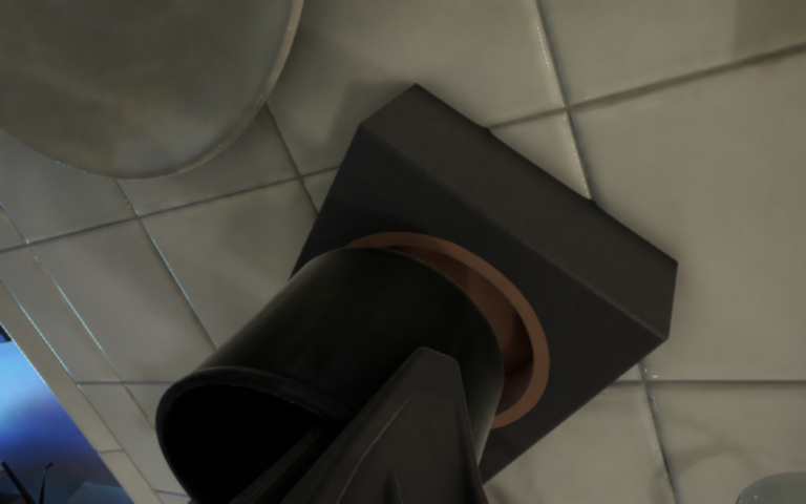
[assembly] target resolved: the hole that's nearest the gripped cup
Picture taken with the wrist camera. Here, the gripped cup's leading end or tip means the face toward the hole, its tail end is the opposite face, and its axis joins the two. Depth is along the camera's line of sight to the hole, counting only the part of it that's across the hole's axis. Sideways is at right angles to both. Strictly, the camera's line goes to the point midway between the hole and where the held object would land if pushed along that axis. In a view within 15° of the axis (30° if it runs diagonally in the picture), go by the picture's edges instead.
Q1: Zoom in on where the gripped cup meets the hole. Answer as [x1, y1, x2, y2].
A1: [130, 0, 590, 460]
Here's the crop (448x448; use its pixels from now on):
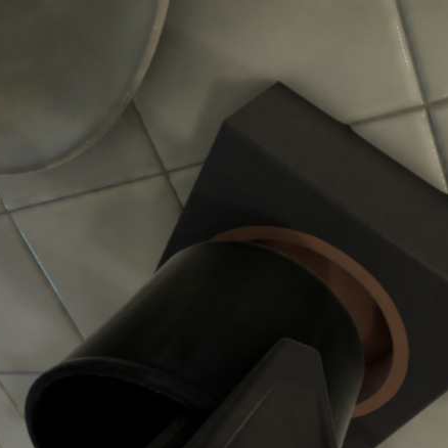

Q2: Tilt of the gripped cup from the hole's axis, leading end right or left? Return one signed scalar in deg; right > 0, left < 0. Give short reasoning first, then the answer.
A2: Leading end at (258, 329)
30 mm back along its center line: (214, 397)
If it were straight, that would be at (212, 396)
The difference has a component of 2.4 px right
At about 3.6 px/mm, that's 2.4 / 3.6 = 0.7 mm
Its tail end leans asin(0.7 / 30) = 1° that way, so its leading end points left
Answer: -1

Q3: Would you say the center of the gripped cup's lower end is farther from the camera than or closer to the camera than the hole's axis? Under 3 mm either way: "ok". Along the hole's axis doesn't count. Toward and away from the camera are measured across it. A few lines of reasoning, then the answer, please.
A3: Leading end at (258, 329), hole at (287, 331)
Gap along the axis ≈ 15.9 mm
Pushed straight in, it lands at (278, 300)
Its miss has a component of 20.0 px closer to the camera
Scale that way ≈ 2.06 px/mm
Offset = 20.0 / 2.06 = 9.7 mm
Answer: Closer

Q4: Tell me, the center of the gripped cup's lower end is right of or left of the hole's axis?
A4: Left

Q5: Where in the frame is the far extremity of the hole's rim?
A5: (250, 385)

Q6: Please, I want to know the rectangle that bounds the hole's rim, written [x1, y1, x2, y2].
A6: [195, 239, 393, 410]

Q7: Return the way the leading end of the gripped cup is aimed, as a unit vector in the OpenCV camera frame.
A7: [0.39, -0.51, 0.76]

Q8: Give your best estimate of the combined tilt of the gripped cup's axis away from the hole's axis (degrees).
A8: 1
